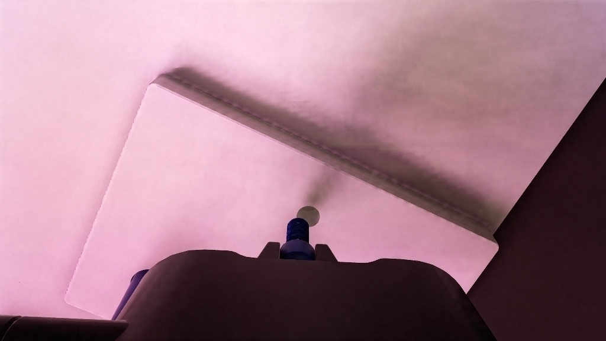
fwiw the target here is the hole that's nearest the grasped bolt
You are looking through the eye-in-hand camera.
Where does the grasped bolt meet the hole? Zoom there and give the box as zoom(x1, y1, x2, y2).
zoom(240, 170, 340, 270)
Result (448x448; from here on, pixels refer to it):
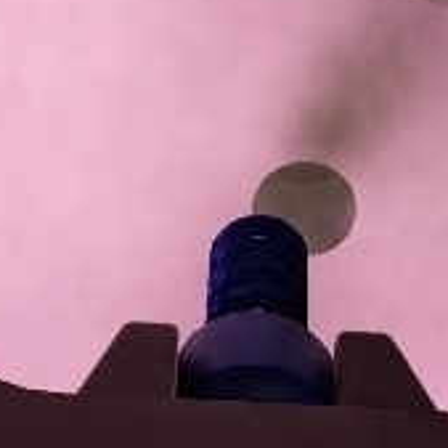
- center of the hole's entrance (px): (305, 209)
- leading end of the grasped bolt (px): (258, 254)
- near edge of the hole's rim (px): (305, 163)
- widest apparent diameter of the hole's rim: 103 px
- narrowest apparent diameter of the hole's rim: 92 px
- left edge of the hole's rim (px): (253, 209)
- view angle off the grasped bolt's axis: 28°
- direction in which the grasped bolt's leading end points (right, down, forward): [0.02, -0.38, 0.93]
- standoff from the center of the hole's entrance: 8.5 mm
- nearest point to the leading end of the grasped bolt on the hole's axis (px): (305, 255)
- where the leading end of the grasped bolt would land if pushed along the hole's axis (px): (260, 208)
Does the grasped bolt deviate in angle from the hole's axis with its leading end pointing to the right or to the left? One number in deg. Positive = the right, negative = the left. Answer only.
1
